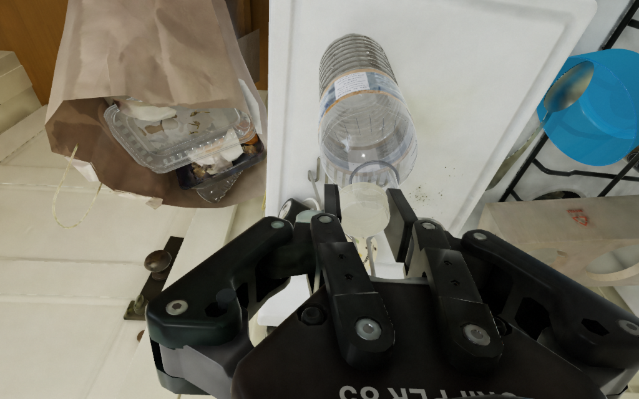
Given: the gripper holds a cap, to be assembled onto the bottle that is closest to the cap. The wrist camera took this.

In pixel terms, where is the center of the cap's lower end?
[360, 202]
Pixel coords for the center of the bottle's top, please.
[376, 194]
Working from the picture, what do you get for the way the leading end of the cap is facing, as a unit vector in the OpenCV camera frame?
[0.01, -0.67, 0.74]
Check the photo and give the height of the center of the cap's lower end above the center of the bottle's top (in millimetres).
6.9 mm
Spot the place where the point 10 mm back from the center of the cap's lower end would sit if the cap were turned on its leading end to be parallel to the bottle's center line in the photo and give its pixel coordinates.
[362, 216]
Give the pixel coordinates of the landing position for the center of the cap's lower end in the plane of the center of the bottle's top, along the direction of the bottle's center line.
[359, 193]
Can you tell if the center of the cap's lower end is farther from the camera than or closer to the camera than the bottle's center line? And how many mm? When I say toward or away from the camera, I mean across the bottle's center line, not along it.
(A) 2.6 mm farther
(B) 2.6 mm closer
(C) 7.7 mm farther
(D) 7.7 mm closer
B
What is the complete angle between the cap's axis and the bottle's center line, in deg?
0°
